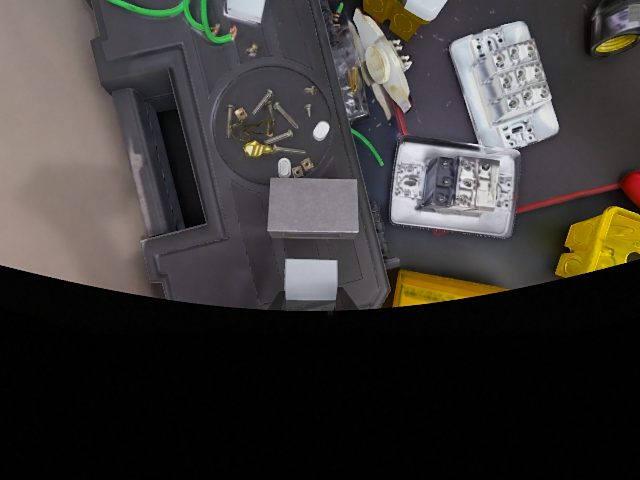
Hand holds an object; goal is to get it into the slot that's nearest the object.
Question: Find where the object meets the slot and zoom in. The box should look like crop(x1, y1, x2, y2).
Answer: crop(250, 180, 380, 310)
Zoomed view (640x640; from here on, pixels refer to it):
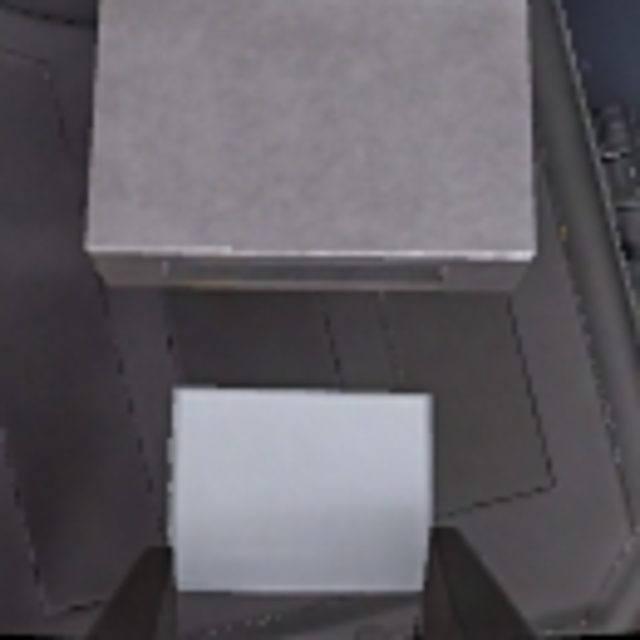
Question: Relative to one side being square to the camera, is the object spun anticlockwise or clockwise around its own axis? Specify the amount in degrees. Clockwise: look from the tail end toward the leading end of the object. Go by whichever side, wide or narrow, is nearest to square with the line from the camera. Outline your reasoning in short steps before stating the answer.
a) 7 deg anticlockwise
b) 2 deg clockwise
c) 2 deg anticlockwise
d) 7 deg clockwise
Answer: Across its leading end, its midline runs from (173, 389) to (428, 396)
Square to the camera, that would run from (174, 392) to (430, 393)
So it's rolled about 7° clockwise
Final answer: d
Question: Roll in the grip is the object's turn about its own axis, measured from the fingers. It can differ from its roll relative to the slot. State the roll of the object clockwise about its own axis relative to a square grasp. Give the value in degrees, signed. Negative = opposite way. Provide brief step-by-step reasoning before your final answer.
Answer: Across its leading end, its midline runs from (173, 389) to (428, 396)
Square in the fingers, that would run from (173, 392) to (430, 393)
So it's rolled about 7° clockwise
Final answer: 7
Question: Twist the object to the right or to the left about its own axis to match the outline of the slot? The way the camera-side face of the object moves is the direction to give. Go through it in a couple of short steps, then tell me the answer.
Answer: Across its leading end, its midline runs from (173, 389) to (428, 396)
Matched to the slot, that would run from (174, 392) to (430, 393)
So it's rolled about 8° to the right
Final answer: left
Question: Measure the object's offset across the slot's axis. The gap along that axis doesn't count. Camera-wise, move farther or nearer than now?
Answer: Farther
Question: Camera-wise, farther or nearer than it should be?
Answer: Nearer
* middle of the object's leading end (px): (302, 393)
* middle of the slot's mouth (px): (304, 273)
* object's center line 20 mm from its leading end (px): (301, 583)
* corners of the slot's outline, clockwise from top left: (161, 262), (446, 266), (440, 282), (167, 278)
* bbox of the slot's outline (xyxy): [161, 262, 446, 282]
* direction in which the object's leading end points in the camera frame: [0.00, -0.96, 0.26]
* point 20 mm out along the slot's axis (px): (301, 448)
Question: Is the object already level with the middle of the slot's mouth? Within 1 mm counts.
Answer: no
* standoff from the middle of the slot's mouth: 14.7 mm
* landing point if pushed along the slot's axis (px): (304, 261)
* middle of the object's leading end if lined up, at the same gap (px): (302, 400)
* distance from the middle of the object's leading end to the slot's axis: 4.5 mm
